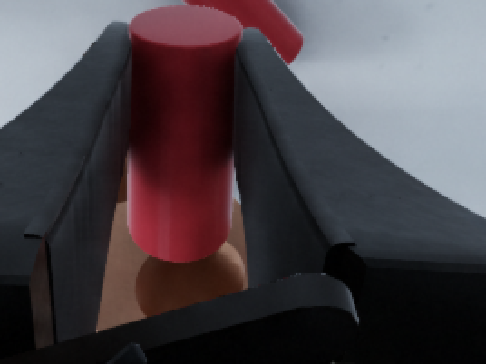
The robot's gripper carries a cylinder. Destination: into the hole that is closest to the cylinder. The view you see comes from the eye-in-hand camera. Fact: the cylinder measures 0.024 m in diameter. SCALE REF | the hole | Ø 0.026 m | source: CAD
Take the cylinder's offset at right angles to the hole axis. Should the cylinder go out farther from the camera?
No
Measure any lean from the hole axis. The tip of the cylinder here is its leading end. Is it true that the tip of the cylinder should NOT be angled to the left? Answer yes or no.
yes
